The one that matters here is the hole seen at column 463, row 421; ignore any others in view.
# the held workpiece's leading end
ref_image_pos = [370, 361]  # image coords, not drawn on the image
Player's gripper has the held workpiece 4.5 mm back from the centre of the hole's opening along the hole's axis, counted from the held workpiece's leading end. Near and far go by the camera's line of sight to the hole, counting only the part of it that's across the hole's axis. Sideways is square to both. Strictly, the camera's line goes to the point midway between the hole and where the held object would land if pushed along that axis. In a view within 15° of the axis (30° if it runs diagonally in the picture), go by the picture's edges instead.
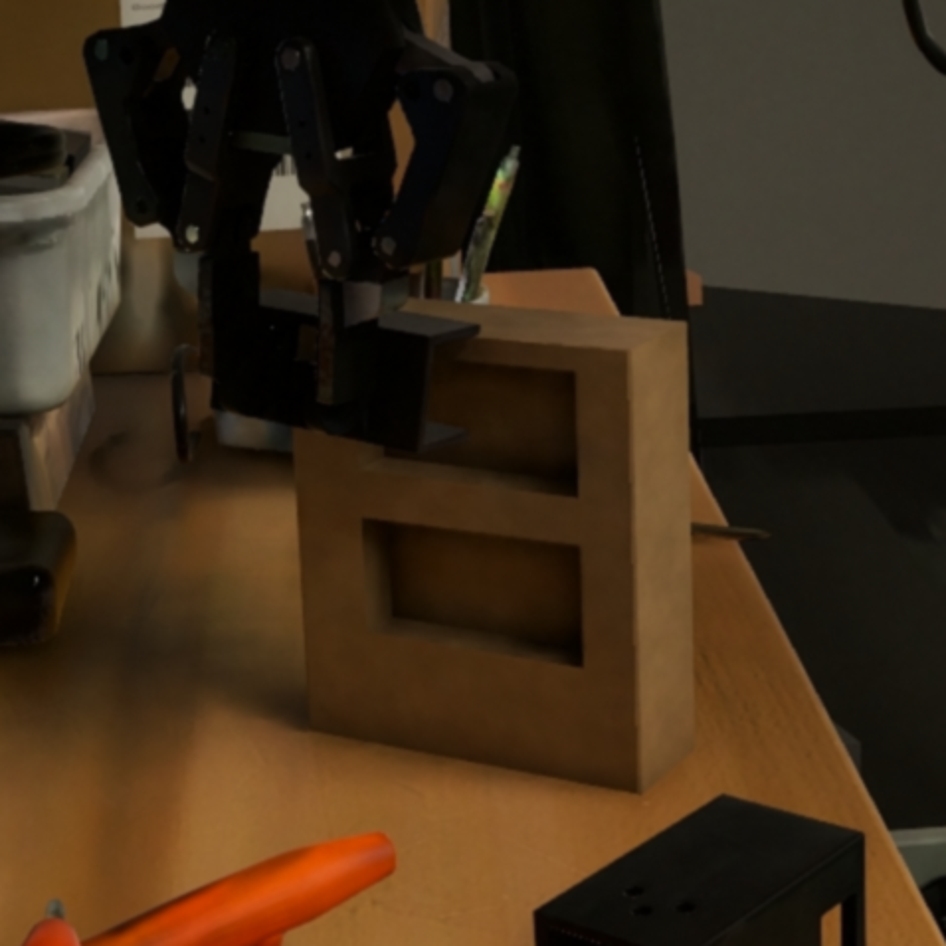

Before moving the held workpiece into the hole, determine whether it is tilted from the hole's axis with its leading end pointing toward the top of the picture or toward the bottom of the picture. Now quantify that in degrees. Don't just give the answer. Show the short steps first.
Leading end at [370, 361]
50 mm back along its center line: [280, 379]
If it were straight, that would be at [279, 400]
The difference has a component of 18.4 px toward the top of the picture
At about 3.39 px/mm, that's 18.4 / 3.39 = 5.4 mm
Its back end leans asin(5.4 / 50) = 6° that way, so its leading end points toward the bottom of the picture
Final answer: 6° down
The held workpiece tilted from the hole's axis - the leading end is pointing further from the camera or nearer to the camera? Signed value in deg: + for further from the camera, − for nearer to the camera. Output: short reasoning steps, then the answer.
Leading end at [370, 361]
50 mm back along its center line: [280, 379]
If it were straight, that would be at [279, 400]
The difference has a component of 8.7 px nearer to the camera
At about 2.7 px/mm, that's 8.7 / 2.7 = 3.2 mm
Its back end leans asin(3.2 / 50) = 4° that way, so its leading end points further from the camera
Final answer: +4
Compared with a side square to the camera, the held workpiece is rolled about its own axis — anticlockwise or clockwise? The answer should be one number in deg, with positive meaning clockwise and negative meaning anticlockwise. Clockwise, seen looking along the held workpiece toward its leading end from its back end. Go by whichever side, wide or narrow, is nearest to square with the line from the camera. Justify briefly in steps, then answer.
Across its leading end, its midline runs from [365, 418] to [375, 304]
Square to the camera, that would run from [381, 418] to [359, 304]
So it's rolled about 19° clockwise
Final answer: +19
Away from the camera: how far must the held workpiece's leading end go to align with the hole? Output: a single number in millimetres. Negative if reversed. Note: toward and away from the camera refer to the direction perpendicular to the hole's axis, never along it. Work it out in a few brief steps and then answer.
Leading end at [370, 361], hole at [463, 421]
Gap along the axis ≈ 4.5 mm
Pushed straight in, it lands at [378, 358]
Its miss has a component of 51.2 px further from the camera
Scale that way ≈ 2.64 px/mm
Offset = 51.2 / 2.64 = 19.4 mm
Final answer: -19.4
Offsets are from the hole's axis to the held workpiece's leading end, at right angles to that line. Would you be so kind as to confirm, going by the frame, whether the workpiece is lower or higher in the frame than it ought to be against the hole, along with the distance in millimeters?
Higher, 29.1 mm
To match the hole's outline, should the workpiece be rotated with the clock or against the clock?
against
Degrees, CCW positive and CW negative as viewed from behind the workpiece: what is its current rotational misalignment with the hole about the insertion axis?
-5°
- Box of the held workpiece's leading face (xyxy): [265, 285, 481, 440]
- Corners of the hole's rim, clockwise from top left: [352, 348], [575, 371], [578, 498], [358, 469]
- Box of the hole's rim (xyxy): [352, 348, 578, 498]
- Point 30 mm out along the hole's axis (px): [412, 446]
